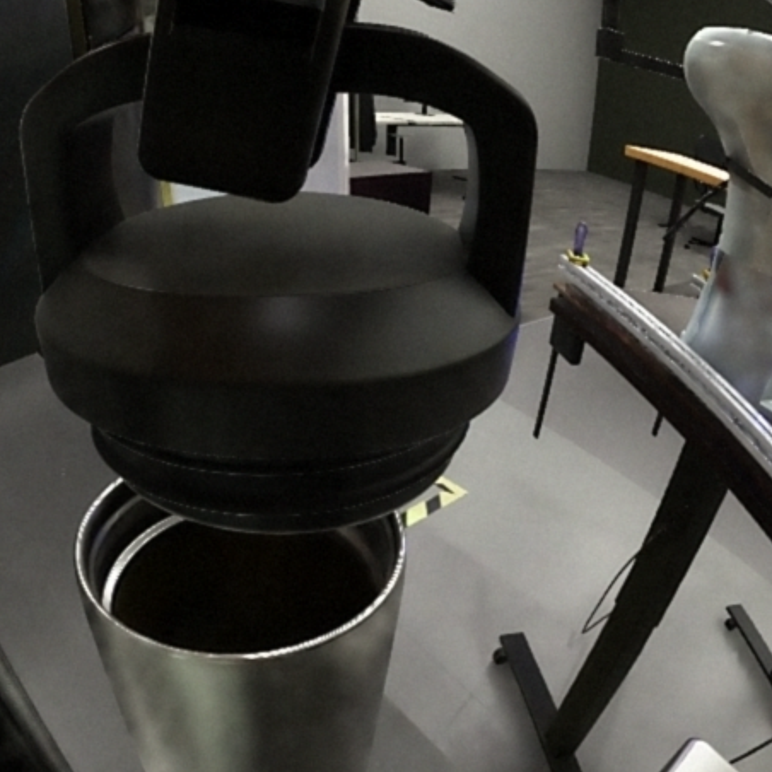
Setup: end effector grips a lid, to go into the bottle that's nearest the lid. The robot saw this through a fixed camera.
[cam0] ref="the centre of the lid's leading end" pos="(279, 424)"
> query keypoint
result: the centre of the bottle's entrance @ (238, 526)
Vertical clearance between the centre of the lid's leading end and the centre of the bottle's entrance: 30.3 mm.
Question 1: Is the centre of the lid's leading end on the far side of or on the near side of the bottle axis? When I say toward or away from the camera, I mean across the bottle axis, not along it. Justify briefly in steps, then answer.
Bottom at (279, 424), bottle at (238, 526)
Gap along the axis ≈ 30.3 mm
Pushed straight in, it lands at (282, 547)
Its miss has a component of 22.3 px to the near side
Scale that way ≈ 3.09 px/mm
Offset = 22.3 / 3.09 = 7.2 mm
Answer: near side
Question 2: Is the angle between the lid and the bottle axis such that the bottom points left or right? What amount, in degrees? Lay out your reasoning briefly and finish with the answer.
Bottom at (279, 424)
50 mm back along its center line: (274, 144)
If it were straight, that would be at (269, 144)
The difference has a component of 4.3 px right
At about 7.0 px/mm, that's 4.3 / 7.0 = 0.6 mm
Its tail end leans asin(0.6 / 50) = 1° that way, so its bottom points left
Answer: 1° left
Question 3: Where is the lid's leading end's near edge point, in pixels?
(291, 541)
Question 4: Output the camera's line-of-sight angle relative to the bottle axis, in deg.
49
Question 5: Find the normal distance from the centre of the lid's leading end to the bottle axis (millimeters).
11.6
